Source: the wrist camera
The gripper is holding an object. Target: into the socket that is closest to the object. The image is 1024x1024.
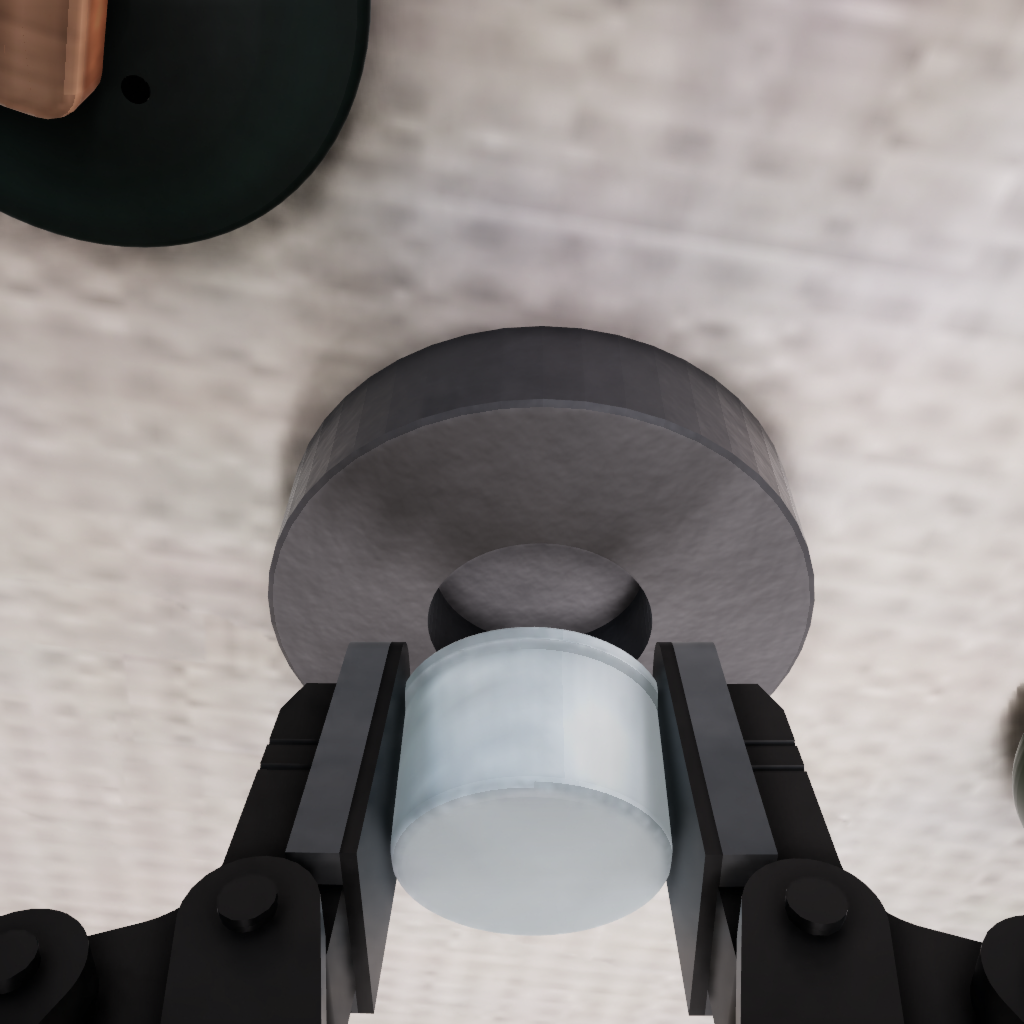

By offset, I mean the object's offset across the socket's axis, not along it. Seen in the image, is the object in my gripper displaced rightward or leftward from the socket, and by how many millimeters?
Leftward, 1.2 mm

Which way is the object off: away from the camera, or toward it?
toward

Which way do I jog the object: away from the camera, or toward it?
away

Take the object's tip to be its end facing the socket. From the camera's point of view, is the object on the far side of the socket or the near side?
The near side
